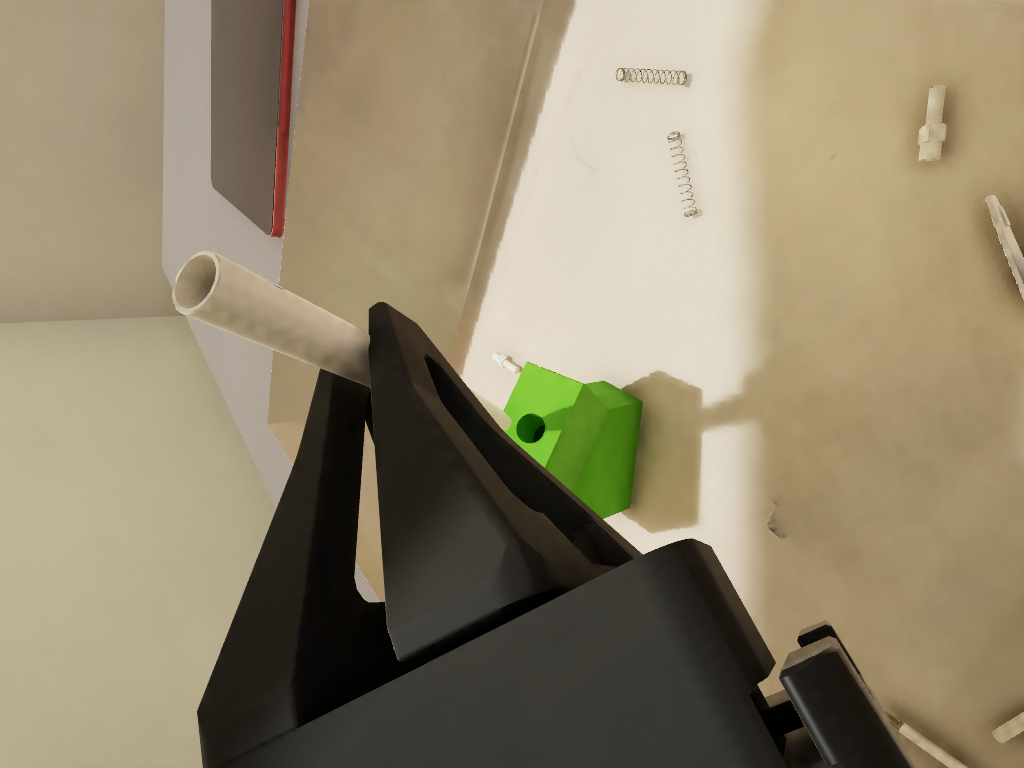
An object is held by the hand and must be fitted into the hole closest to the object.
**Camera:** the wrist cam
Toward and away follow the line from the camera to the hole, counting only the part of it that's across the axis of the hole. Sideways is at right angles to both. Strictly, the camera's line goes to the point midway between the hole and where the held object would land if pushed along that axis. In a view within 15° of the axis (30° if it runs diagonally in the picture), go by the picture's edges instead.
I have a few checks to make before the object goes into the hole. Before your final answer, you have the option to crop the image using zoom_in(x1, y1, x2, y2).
zoom_in(460, 380, 560, 480)
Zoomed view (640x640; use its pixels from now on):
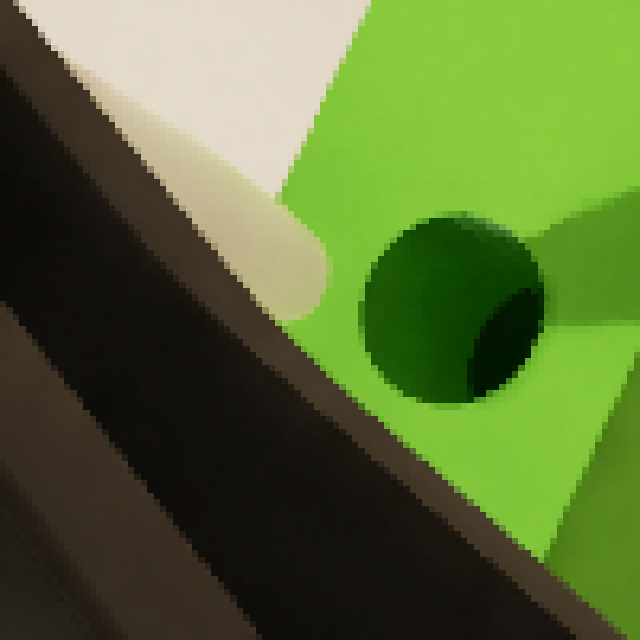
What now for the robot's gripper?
Swing the object's tail end 2° toward the top of the picture and 3° nearer to the camera, pivoting on its leading end. Shift the object 2.6 mm toward the top of the picture and 3.9 mm nearer to the camera. Then guide it straight in.
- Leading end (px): [289, 277]
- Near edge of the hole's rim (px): [531, 354]
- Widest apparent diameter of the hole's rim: 197 px
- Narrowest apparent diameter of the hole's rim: 180 px
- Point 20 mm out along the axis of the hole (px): [299, 218]
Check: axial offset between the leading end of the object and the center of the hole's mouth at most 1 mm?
No
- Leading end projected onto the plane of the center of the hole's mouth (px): [364, 318]
